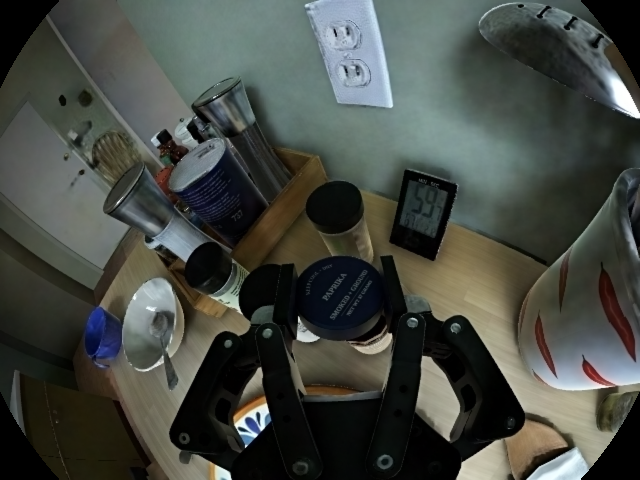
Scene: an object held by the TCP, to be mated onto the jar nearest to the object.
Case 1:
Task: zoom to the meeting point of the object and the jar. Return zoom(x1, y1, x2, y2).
zoom(270, 250, 410, 390)
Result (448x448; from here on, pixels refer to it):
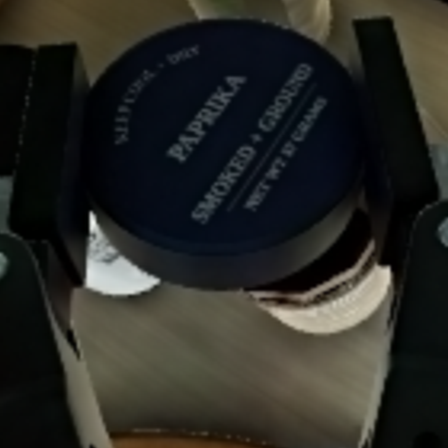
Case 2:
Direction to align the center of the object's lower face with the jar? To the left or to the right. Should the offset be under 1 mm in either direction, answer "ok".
Right
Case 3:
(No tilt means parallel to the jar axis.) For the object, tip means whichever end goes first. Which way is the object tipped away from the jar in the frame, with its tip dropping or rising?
dropping
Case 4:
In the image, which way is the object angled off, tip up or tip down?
Tip down
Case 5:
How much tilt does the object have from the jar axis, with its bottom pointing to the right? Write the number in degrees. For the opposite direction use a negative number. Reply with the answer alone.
-10
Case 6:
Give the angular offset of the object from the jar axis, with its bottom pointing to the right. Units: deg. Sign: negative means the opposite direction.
-10
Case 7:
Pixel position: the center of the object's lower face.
[224, 165]
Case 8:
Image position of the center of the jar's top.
[282, 191]
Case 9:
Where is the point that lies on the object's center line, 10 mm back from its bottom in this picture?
[220, 133]
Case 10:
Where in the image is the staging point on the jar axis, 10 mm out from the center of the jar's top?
[275, 178]
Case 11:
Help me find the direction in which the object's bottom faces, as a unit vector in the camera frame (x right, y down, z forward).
[0.12, 0.74, 0.66]
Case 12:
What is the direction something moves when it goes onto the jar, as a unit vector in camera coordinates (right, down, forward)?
[0.29, 0.51, 0.81]
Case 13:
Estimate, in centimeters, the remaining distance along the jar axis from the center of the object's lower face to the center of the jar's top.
2.43 cm
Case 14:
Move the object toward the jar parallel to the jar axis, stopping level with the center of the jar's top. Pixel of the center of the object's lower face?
[249, 198]
